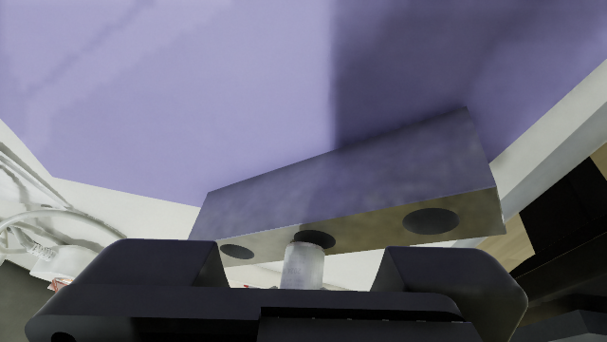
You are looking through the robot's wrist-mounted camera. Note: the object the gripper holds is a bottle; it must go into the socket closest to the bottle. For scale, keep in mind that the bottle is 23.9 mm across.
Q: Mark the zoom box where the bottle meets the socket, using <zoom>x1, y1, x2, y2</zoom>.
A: <zoom>240, 200, 350, 310</zoom>
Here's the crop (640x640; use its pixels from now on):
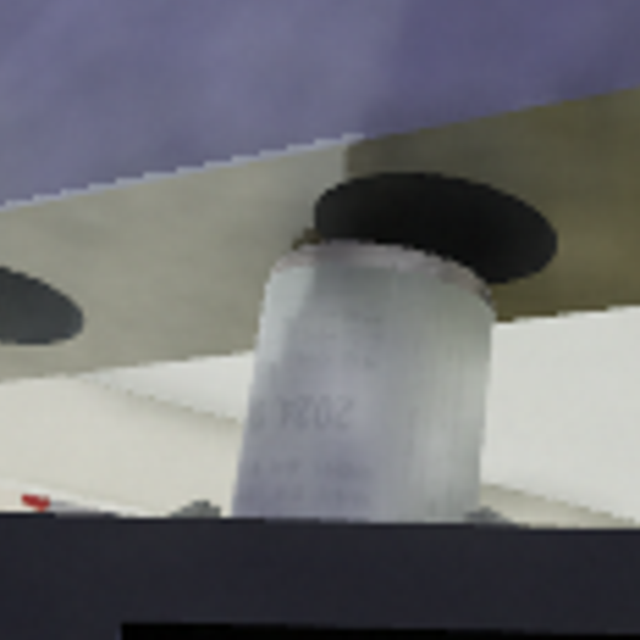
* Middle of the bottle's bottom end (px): (383, 276)
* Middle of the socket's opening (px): (434, 232)
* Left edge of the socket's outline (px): (312, 214)
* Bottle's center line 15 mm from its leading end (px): (364, 424)
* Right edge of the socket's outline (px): (557, 251)
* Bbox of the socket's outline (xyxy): [313, 172, 557, 286]
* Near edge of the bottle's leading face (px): (387, 239)
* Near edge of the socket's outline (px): (443, 175)
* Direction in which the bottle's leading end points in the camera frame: [0.13, -0.83, 0.54]
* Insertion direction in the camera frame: [0.14, -0.76, 0.63]
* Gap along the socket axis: 2 mm
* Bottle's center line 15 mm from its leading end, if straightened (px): (363, 419)
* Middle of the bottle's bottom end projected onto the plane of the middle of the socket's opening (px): (385, 259)
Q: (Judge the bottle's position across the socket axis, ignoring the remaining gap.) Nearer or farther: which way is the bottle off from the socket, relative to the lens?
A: Farther
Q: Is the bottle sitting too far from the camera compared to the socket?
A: Yes
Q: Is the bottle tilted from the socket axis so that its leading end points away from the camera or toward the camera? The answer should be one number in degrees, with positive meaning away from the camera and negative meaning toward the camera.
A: -6.4
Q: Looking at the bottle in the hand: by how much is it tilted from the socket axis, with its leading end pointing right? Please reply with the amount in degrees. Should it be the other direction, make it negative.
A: -0.8
